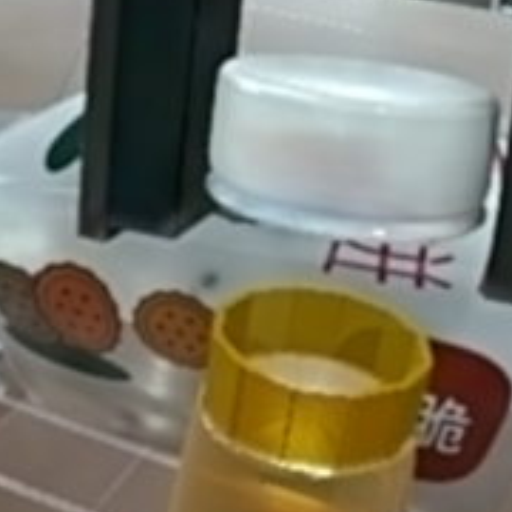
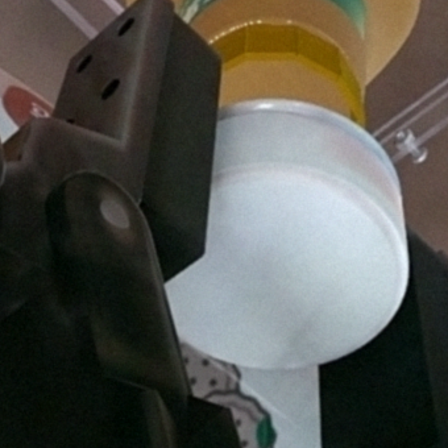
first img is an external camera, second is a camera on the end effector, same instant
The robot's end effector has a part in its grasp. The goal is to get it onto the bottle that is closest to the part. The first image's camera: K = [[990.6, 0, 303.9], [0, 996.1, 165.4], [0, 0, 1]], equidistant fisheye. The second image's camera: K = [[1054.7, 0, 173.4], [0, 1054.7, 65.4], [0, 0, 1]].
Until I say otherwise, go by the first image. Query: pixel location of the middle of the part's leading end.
(347, 198)
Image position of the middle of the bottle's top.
(322, 335)
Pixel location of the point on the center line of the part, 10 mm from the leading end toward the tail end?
(355, 127)
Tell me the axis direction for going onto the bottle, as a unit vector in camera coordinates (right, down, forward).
[-0.16, 0.93, 0.32]
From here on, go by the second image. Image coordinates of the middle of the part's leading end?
(272, 203)
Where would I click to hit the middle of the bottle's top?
(270, 137)
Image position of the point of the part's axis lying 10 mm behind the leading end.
(272, 245)
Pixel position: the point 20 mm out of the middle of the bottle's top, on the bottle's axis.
(269, 198)
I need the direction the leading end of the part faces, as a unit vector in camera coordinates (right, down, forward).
[0.09, -0.51, 0.85]
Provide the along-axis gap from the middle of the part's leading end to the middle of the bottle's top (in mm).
21.8
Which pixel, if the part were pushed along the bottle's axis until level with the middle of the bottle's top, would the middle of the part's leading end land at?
(273, 136)
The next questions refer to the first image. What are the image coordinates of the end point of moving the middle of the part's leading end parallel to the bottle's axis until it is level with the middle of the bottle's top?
(320, 336)
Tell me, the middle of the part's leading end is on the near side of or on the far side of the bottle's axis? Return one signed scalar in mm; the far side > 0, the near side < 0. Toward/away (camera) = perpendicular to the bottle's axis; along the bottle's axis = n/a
-0.5
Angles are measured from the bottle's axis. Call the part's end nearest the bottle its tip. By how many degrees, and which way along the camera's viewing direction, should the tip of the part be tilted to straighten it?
5° away from the camera
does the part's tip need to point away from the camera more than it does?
yes
